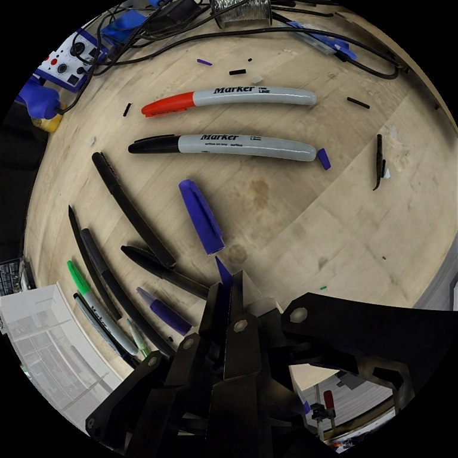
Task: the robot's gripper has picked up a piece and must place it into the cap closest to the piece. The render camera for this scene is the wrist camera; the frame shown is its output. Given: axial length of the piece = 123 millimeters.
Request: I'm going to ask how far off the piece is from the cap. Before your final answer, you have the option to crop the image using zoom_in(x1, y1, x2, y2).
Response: zoom_in(180, 230, 280, 330)
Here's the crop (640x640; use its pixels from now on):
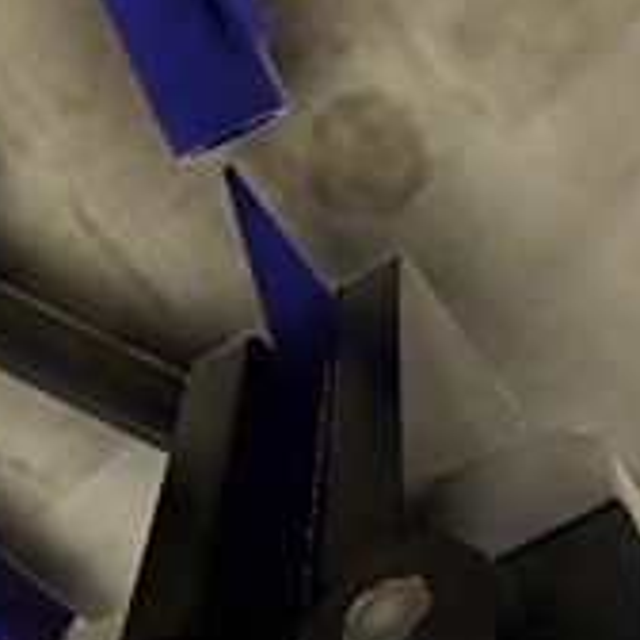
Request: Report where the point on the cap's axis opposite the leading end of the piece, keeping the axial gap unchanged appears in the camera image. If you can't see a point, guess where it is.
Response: (244, 157)
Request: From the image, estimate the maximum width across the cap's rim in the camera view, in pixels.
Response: 102
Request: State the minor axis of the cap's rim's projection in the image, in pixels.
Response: 7
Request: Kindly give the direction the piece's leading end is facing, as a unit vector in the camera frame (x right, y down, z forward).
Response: [-0.46, -0.82, 0.35]
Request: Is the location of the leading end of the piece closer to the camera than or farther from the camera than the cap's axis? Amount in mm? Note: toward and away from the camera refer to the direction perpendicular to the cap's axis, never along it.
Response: Hard to tell from this view: probably between 13.0 mm closer and 8.0 mm farther. A closer look or another angle would help.
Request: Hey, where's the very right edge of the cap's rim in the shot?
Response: (279, 112)
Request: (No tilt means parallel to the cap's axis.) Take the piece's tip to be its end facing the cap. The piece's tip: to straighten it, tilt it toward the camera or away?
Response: Toward, by 12°.
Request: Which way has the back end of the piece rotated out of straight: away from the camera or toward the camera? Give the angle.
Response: Toward the camera, 12°
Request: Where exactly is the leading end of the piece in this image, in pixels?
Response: (226, 166)
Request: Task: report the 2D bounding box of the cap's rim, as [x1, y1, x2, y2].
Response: [187, 112, 279, 157]
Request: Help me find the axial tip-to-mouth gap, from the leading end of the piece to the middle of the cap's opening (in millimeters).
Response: 2.3
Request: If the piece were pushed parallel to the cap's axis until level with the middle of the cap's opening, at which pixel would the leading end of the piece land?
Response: (216, 144)
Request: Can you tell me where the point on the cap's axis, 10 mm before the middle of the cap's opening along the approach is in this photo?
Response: (282, 234)
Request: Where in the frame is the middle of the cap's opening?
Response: (233, 135)
